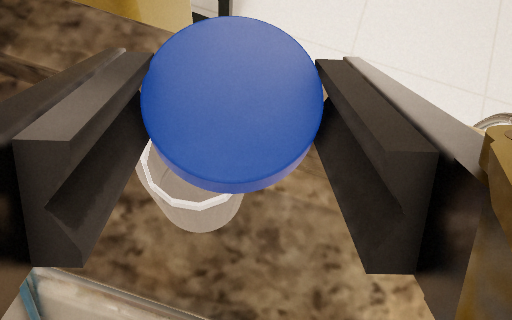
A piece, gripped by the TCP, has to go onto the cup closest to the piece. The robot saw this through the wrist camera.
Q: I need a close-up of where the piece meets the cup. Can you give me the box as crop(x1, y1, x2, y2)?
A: crop(120, 10, 400, 290)
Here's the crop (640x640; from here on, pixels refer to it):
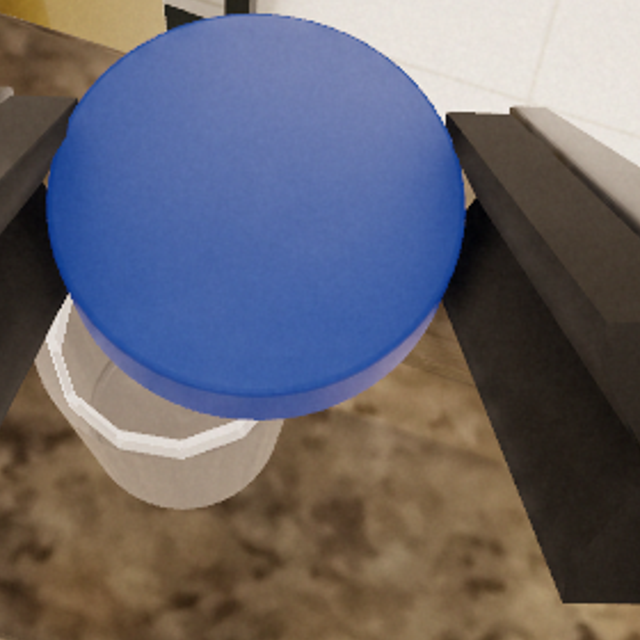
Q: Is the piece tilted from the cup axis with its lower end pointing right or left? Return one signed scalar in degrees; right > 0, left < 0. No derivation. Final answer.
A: 1
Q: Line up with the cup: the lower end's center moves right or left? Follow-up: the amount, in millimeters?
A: left, 12 mm
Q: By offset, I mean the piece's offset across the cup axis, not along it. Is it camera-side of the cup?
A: Yes.
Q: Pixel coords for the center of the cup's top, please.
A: (172, 327)
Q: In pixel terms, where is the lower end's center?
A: (257, 229)
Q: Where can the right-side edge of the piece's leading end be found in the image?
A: (450, 220)
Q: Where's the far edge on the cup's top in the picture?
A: (168, 215)
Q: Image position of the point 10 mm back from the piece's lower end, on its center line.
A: (258, 193)
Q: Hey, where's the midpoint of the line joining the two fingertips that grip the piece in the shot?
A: (261, 186)
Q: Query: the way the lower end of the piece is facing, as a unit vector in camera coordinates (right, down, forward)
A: [-0.05, 0.30, 0.95]
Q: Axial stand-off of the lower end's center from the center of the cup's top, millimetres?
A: 49 mm
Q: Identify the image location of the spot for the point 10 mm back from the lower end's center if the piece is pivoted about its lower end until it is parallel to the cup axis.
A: (260, 191)
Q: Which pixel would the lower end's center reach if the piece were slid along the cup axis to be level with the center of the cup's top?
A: (250, 359)
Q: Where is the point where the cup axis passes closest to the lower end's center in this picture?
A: (151, 187)
